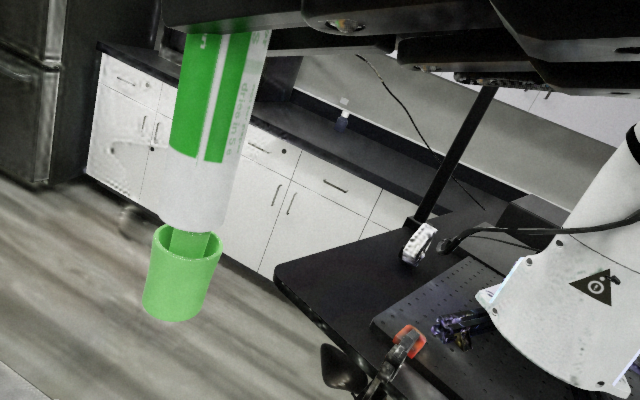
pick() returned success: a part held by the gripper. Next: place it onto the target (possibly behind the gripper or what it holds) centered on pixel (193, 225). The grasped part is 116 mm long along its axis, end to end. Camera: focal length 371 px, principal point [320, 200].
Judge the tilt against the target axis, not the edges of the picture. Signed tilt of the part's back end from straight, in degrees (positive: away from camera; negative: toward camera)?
+2°
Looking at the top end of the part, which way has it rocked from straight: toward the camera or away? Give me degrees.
Away from the camera, 2°
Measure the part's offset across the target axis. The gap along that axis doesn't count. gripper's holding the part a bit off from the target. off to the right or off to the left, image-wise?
to the left
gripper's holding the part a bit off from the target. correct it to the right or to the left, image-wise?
to the right
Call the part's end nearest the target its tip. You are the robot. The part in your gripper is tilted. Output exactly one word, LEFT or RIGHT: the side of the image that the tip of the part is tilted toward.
RIGHT
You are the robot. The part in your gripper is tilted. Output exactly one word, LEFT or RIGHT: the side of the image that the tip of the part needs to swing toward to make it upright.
LEFT
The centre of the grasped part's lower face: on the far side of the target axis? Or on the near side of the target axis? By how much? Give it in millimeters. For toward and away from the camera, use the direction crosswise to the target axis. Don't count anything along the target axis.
near side, 1.7 mm
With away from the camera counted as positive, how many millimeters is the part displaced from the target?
-1.7 mm
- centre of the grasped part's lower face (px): [191, 217]
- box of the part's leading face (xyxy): [156, 202, 223, 233]
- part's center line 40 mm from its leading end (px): [223, 63]
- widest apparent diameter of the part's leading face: 68 px
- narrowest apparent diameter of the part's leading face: 30 px
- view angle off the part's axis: 62°
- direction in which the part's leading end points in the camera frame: [-0.30, 0.89, 0.34]
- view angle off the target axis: 59°
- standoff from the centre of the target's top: 3.3 mm
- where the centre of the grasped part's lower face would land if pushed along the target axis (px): [188, 227]
